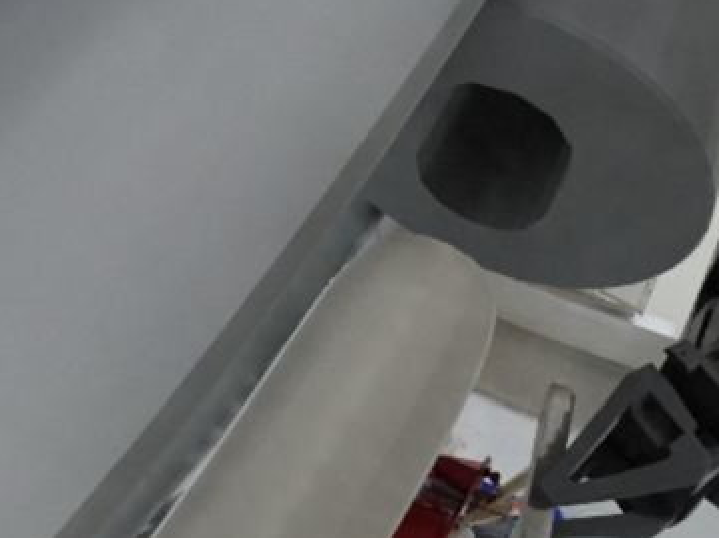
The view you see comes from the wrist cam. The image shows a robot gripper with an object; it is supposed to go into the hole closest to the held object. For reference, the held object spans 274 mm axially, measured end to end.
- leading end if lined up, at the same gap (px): x=429, y=275
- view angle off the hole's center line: 58°
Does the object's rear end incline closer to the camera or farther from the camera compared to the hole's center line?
farther
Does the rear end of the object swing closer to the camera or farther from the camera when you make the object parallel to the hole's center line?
closer
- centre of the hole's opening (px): x=488, y=165
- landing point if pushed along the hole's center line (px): x=499, y=155
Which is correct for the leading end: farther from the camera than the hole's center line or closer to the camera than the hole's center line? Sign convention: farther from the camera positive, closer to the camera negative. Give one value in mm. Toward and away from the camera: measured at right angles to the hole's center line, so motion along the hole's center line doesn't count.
-2.7
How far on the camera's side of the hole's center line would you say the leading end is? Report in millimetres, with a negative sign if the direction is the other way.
2.7
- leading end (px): x=441, y=268
